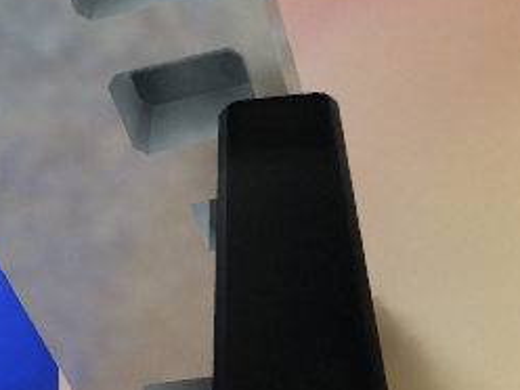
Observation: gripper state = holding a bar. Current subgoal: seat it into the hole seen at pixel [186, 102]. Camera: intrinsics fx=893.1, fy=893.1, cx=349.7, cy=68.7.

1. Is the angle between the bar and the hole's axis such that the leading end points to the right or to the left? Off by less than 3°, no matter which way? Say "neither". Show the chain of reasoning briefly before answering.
Leading end at (280, 123)
30 mm back along its center line: (293, 283)
If it were straight, that would be at (296, 278)
The difference has a component of 3.3 px to the left
At about 9.09 px/mm, that's 3.3 / 9.09 = 0.4 mm
Its rear end leans asin(0.4 / 30) = 1° that way, so its leading end points to the right
Answer: neither
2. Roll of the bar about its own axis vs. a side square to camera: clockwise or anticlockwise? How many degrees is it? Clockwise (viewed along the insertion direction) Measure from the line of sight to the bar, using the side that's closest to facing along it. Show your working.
Across its leading end, its midline runs from (225, 129) to (335, 117)
Square to the camera, that would run from (225, 127) to (335, 119)
So it's rolled about 2° anticlockwise
Answer: Anticlockwise, 2°
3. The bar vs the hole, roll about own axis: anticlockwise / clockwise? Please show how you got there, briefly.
Across its leading end, its midline runs from (225, 129) to (335, 117)
Matched to the hole, that would run from (227, 135) to (334, 111)
So it's rolled about 9° clockwise
Answer: Clockwise
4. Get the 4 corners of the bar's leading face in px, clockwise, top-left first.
(220, 96), (332, 85), (337, 148), (230, 160)
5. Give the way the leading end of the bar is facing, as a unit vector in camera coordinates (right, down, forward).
[-0.11, -0.54, 0.84]
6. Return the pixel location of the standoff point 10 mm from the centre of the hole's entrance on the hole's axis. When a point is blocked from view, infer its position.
(184, 143)
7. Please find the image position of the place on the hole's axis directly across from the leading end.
(185, 129)
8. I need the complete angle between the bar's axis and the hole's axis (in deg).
2°
